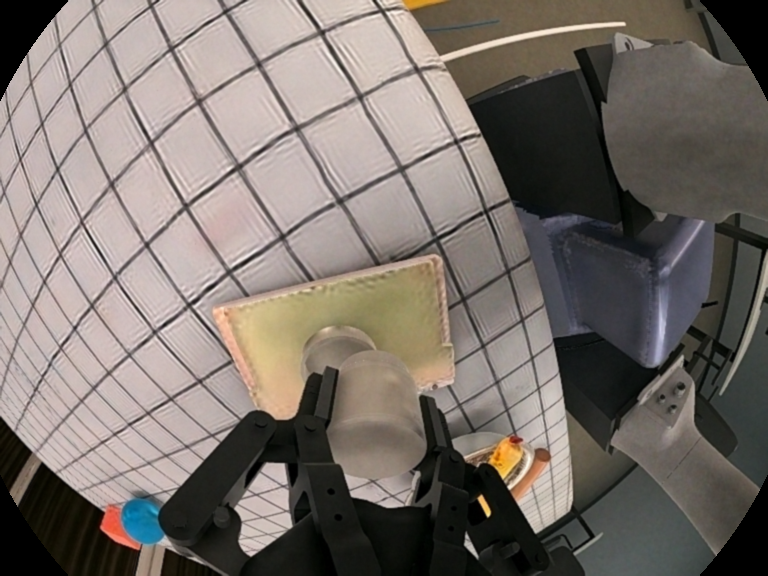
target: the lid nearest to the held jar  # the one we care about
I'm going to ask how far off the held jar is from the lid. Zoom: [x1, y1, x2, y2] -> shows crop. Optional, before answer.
[300, 280, 490, 470]
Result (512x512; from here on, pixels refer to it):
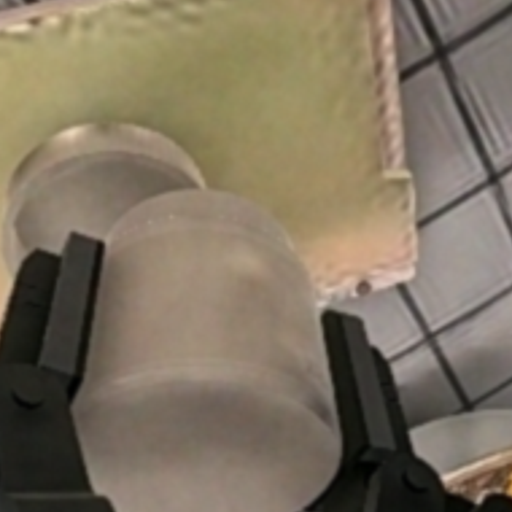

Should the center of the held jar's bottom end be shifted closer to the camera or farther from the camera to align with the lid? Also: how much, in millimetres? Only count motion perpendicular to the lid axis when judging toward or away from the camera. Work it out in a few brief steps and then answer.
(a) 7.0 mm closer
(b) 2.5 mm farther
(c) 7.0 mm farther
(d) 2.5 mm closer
Leading end at (198,268), lid at (110,244)
Gap along the axis ≈ 5.2 mm
Pushed straight in, it lands at (194,253)
Its miss has a component of 25.1 px farther from the camera
Scale that way ≈ 3.58 px/mm
Offset = 25.1 / 3.58 = 7.0 mm
Final answer: a
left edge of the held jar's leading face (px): (103,275)
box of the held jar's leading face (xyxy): [101, 189, 294, 335]
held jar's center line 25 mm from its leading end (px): (198,350)
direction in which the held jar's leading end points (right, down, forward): [-0.03, -0.38, 0.93]
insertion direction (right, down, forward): [-0.20, -0.36, 0.91]
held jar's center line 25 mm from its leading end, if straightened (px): (220,347)
